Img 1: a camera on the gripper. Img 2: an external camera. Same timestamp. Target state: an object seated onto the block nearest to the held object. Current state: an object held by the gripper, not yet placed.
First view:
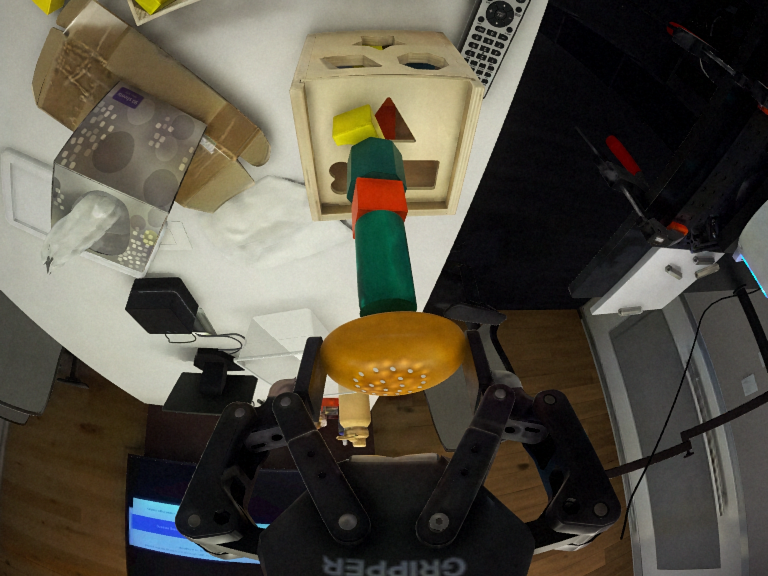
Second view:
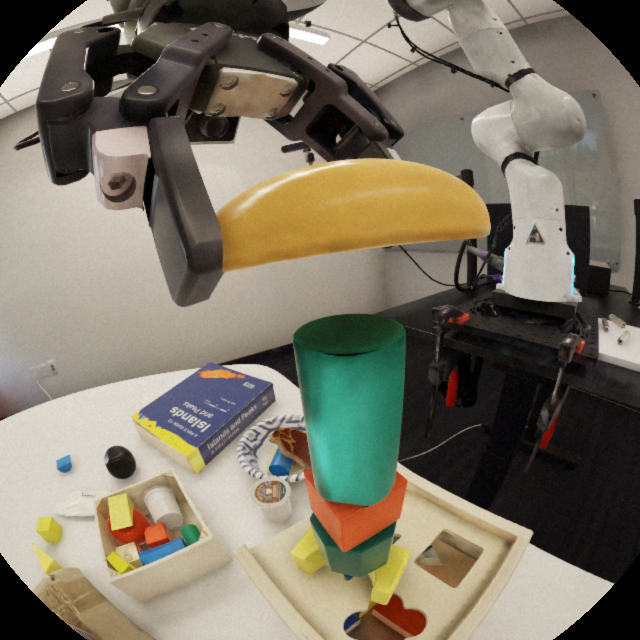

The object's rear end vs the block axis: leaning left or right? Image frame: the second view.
left
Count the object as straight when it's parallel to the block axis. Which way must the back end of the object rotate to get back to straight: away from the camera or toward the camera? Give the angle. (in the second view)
Toward the camera, 3°
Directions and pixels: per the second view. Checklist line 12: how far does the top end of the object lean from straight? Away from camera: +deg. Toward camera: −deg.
3°
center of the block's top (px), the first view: (388, 313)
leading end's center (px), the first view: (392, 348)
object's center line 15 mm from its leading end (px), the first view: (395, 376)
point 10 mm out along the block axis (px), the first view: (390, 330)
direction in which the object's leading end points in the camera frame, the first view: [-0.07, -0.80, 0.60]
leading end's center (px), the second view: (344, 252)
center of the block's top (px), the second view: (349, 328)
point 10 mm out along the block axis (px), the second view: (346, 291)
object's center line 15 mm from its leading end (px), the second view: (335, 195)
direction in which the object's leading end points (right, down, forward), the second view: [0.15, 0.96, 0.23]
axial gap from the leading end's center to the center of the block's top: 20.2 mm
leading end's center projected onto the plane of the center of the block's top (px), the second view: (349, 327)
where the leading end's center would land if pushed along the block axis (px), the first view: (389, 313)
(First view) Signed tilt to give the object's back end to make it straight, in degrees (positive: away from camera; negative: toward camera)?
+5°
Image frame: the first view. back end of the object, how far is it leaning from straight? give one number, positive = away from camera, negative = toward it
-5°
